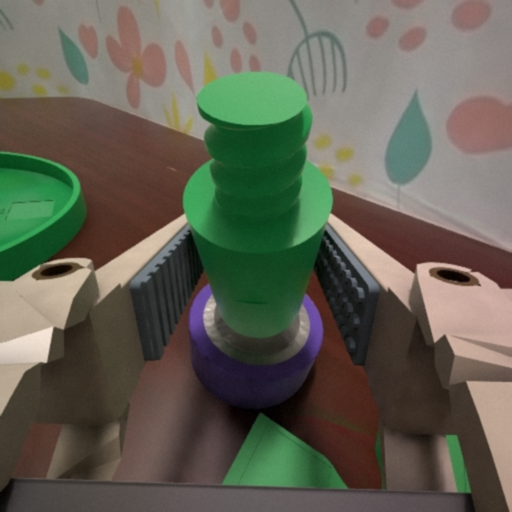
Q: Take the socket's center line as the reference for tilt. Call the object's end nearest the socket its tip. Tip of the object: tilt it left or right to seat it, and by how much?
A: Left by 5.0°
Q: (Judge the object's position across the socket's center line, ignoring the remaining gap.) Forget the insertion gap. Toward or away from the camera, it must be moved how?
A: Toward the camera
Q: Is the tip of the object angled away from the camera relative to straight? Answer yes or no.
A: yes
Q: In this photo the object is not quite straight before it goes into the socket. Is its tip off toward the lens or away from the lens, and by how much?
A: Away from the lens, 19.2°
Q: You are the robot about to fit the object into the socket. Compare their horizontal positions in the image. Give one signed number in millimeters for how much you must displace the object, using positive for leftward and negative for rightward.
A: -1.2 mm
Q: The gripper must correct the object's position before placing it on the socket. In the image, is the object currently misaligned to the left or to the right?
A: To the left
